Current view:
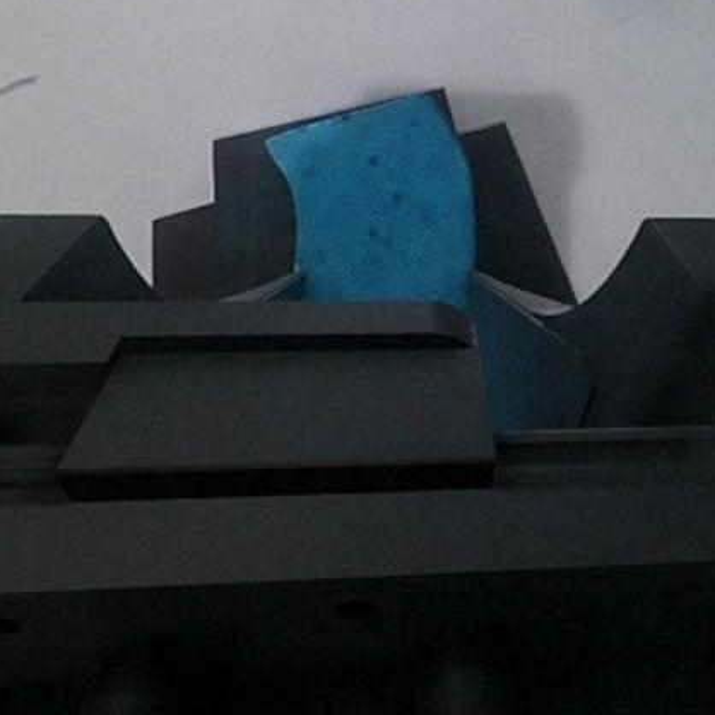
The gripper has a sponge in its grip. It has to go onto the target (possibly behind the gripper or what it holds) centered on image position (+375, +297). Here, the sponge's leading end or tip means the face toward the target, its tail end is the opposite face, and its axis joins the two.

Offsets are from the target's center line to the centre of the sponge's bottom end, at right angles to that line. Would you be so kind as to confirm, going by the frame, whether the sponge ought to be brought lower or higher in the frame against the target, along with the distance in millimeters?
Lower, 10 mm

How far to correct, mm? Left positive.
3 mm
